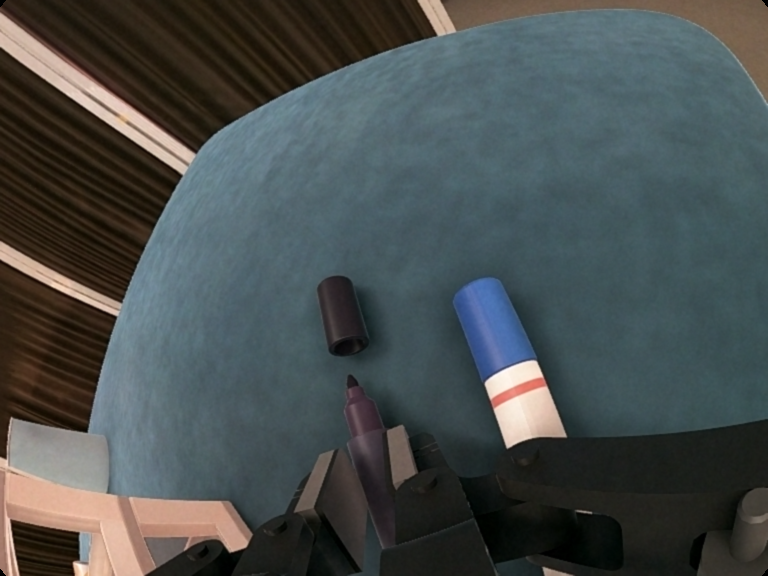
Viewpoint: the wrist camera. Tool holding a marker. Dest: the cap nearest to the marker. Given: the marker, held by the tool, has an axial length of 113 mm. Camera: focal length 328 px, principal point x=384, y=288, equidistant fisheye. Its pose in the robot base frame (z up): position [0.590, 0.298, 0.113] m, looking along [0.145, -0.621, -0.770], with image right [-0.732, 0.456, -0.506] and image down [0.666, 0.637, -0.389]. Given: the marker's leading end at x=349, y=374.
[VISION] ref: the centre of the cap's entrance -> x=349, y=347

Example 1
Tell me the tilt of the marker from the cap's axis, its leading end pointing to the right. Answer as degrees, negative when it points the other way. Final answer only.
-2.8

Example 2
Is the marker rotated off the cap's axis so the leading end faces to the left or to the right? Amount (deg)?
Left, 2.8 degrees

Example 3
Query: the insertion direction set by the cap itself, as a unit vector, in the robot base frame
[-0.24, -0.97, 0.00]

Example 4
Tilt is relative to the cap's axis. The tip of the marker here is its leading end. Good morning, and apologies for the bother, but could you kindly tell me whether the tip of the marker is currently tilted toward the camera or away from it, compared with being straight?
Away

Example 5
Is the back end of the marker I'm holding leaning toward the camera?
Yes.

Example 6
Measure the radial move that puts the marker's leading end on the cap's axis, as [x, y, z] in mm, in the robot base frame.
[-0.5, 0.1, -4.2]

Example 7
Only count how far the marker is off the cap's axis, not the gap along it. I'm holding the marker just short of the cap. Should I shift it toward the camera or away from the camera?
I should shift it away from the camera.

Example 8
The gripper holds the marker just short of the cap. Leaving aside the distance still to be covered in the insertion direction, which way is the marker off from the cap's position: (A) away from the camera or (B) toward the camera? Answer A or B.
B

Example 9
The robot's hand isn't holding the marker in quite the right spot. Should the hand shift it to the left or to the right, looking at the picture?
It should shift it to the right.

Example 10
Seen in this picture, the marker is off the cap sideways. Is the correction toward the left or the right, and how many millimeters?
Toward the right, 2.7 mm

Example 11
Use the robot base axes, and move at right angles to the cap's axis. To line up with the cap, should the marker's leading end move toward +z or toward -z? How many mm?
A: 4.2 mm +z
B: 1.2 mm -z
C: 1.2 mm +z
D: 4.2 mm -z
D
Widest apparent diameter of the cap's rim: 31 px
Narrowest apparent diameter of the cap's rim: 14 px
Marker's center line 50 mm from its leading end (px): x=392, y=501
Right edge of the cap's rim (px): x=364, y=343
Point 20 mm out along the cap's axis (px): x=360, y=391
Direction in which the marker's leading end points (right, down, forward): [-0.32, -0.74, 0.59]
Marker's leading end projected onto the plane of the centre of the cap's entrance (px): x=342, y=345
